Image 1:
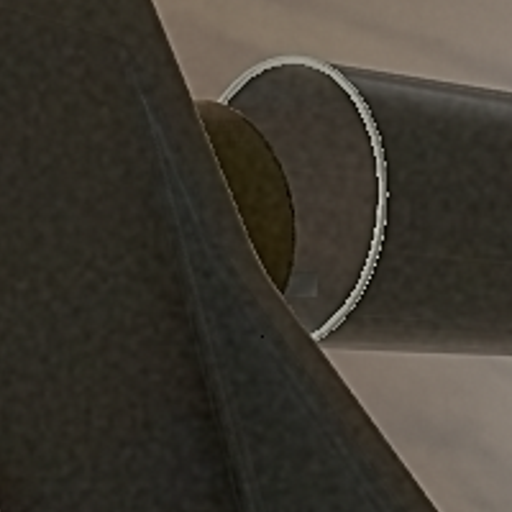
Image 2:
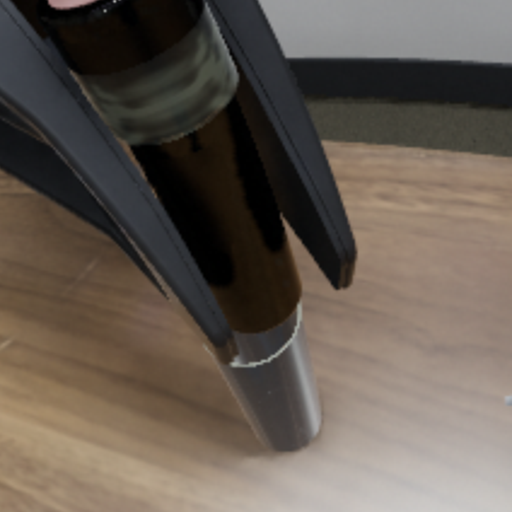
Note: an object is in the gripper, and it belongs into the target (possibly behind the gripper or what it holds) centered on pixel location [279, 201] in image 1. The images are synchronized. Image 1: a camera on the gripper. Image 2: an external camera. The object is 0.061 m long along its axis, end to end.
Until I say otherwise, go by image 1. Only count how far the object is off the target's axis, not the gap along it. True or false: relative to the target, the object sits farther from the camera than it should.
True
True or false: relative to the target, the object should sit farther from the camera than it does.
False
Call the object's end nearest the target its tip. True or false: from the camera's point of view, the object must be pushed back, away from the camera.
False
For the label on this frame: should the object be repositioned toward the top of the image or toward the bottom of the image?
Top
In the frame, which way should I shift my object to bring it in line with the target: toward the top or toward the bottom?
top
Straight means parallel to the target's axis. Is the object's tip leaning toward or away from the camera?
It's leaning away from the camera.
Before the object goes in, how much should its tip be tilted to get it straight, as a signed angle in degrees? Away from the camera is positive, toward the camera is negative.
-4.4°
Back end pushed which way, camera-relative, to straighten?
Away from the camera.
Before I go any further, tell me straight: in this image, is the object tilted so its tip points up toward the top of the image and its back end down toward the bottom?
Yes
